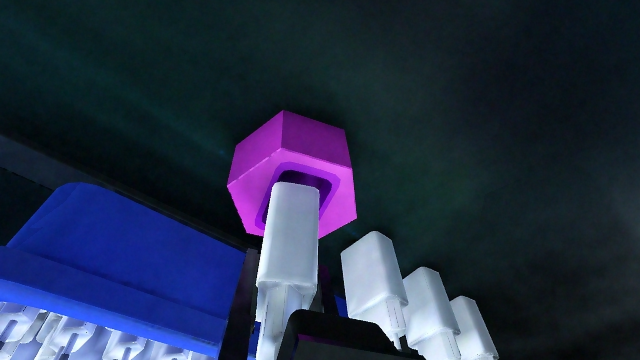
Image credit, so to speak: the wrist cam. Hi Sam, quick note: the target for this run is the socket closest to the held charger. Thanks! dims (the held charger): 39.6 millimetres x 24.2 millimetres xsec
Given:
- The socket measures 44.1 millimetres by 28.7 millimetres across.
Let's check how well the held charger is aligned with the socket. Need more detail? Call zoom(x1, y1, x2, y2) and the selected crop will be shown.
zoom(150, 70, 440, 360)
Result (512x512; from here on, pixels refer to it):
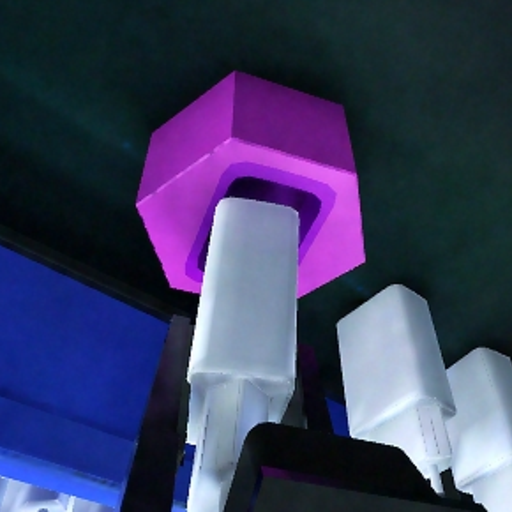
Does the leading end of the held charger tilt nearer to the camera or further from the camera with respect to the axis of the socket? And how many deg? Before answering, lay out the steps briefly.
If it were straight, the held charger would be seen about 45° from end-on
It's seen about 49° from end-on
Its back end leans 49 - 45 = 4° further from the camera, so its leading end points nearer to the camera
Answer: Nearer, 4°
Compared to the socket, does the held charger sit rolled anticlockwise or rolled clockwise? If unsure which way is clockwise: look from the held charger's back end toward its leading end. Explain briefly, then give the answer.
Across its leading end, its midline runs from (210, 237) to (289, 250)
Matched to the socket, that would run from (211, 233) to (287, 254)
So it's rolled about 10° anticlockwise
Answer: Anticlockwise
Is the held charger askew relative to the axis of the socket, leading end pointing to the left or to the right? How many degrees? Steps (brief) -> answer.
Leading end at (250, 244)
50 mm back along its center line: (234, 397)
If it were straight, that would be at (248, 392)
The difference has a component of 14.2 px to the left
At about 4.15 px/mm, that's 14.2 / 4.15 = 3.4 mm
Its back end leans asin(3.4 / 50) = 4° that way, so its leading end points to the right
Answer: Right, 4°
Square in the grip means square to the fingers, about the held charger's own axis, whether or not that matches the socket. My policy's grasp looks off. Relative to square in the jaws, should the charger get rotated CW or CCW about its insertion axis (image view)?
CW
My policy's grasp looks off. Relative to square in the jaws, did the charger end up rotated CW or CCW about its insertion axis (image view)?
CCW
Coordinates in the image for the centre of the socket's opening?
(256, 236)
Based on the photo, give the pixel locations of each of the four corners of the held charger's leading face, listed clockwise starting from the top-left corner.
(218, 191), (303, 205), (276, 288), (203, 277)
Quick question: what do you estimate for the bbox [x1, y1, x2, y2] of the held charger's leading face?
[203, 191, 303, 288]
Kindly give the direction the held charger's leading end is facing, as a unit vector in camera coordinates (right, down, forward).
[0.02, -0.69, 0.72]
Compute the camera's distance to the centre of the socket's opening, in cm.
18.6 cm
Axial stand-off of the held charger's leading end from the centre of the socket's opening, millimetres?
3.6 mm
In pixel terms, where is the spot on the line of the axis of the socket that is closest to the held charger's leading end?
(256, 244)
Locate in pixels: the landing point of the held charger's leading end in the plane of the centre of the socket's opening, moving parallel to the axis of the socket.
(250, 235)
